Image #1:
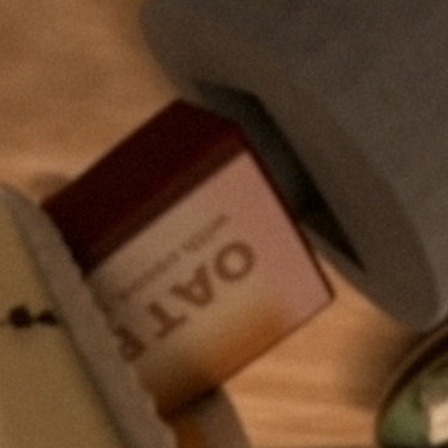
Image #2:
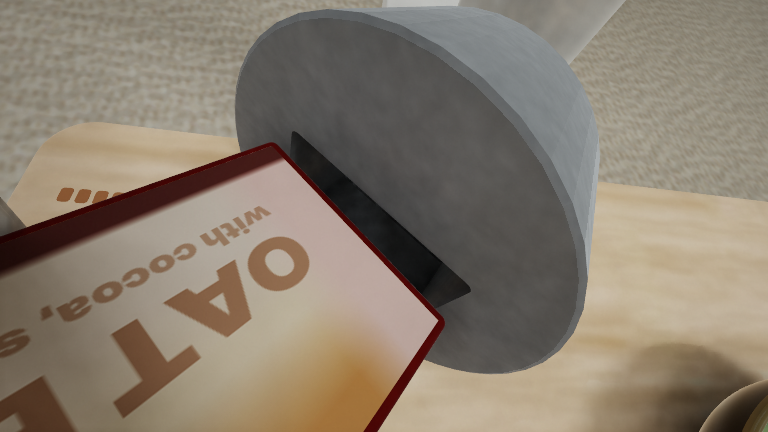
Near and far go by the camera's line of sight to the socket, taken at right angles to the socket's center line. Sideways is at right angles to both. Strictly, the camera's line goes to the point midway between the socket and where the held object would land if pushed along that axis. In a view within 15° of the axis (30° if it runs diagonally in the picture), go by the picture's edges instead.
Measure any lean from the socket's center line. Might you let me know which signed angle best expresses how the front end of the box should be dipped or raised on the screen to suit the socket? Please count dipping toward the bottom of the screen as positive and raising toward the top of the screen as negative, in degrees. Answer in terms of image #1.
-4.0°

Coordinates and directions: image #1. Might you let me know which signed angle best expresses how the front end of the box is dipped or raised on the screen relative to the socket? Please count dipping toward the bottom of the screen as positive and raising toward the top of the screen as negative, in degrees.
+4.0°

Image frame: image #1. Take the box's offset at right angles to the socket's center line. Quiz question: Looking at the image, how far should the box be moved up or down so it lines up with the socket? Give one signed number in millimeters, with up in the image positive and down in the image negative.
+0.8 mm

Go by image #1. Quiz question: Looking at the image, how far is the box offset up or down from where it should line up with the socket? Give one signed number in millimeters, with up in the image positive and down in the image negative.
-0.8 mm

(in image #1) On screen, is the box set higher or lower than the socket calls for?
lower

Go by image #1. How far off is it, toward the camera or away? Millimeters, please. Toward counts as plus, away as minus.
+1.9 mm

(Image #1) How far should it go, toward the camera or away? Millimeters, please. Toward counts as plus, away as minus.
-1.9 mm

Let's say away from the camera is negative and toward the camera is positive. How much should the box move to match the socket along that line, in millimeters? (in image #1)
-1.9 mm
